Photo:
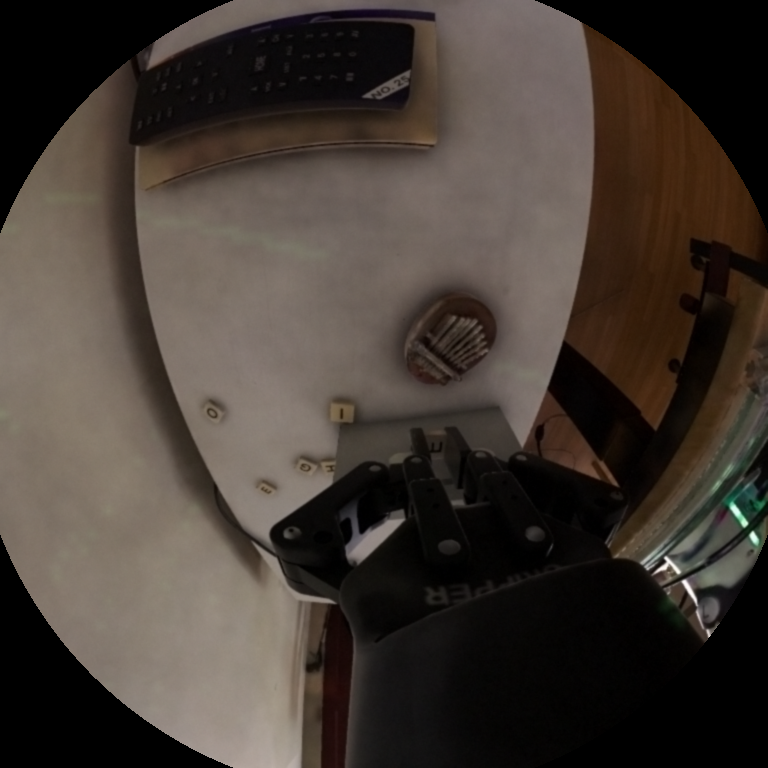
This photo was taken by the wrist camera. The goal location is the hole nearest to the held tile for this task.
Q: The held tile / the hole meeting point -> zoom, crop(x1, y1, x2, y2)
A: crop(370, 420, 470, 520)
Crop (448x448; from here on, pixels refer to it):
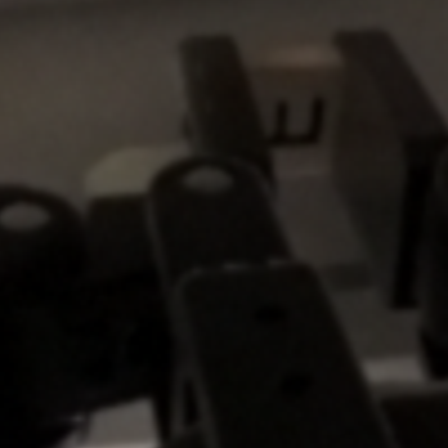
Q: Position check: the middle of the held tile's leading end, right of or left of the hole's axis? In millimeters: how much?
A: Left, 11.3 mm
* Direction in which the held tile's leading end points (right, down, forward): [0.02, 0.90, 0.44]
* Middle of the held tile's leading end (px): [272, 168]
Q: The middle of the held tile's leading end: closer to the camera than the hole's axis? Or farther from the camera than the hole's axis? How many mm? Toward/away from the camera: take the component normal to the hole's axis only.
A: Farther, 0.1 mm
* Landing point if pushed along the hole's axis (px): [273, 275]
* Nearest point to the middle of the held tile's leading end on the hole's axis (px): [353, 169]
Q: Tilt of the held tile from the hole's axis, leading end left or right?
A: Left
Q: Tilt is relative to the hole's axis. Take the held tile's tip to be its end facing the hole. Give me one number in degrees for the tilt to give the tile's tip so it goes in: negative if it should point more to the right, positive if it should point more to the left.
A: -5°
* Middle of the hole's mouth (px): [347, 276]
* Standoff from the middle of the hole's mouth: 24.5 mm
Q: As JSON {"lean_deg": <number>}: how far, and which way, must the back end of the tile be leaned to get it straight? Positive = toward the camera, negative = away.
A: {"lean_deg": 7}
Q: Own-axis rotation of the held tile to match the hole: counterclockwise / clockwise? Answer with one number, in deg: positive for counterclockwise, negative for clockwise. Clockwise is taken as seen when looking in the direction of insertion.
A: 0
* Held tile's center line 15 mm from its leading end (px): [280, 83]
